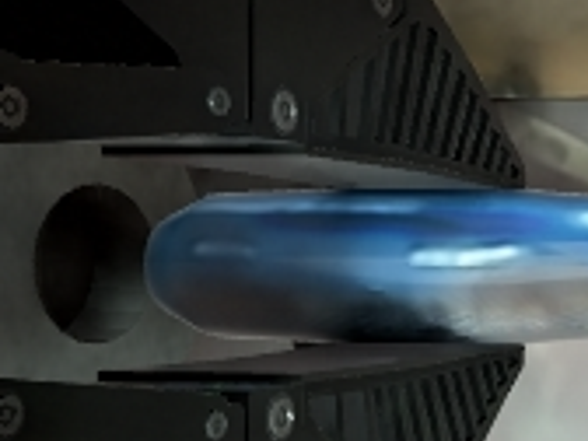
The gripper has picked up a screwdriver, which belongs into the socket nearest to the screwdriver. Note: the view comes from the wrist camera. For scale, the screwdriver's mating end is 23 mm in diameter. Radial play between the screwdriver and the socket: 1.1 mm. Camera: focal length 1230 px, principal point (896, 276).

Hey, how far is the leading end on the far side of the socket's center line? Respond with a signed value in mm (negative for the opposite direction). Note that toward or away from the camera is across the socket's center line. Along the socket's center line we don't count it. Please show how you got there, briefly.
Leading end at (169, 264), socket at (99, 263)
Gap along the axis ≈ 8.8 mm
Pushed straight in, it lands at (119, 263)
Its miss has a component of 20.5 px farther from the camera
Scale that way ≈ 4.74 px/mm
Offset = 20.5 / 4.74 = 4.3 mm
Final answer: +4.3
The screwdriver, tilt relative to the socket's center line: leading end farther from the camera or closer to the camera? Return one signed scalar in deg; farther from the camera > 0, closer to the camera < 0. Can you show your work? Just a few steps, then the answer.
Leading end at (169, 264)
50 mm back along its center line: (470, 269)
If it were straight, that would be at (464, 267)
The difference has a component of 6.3 px farther from the camera
At about 2.99 px/mm, that's 6.3 / 2.99 = 2.1 mm
Its rear end leans asin(2.1 / 50) = 2° that way, so its leading end points closer to the camera
Final answer: -2
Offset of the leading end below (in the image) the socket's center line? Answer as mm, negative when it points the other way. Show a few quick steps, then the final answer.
Leading end at (169, 264), socket at (99, 263)
Gap along the axis ≈ 8.8 mm
Pushed straight in, it lands at (119, 263)
Its miss has a component of 0.4 px up in the image
Scale that way ≈ 6.25 px/mm
Offset = 0.4 / 6.25 = 0.1 mm
Final answer: -0.1
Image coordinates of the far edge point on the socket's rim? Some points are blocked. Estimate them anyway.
(157, 264)
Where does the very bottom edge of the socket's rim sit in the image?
(98, 344)
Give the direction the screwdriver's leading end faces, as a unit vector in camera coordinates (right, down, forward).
[-1.00, -0.02, 0.08]
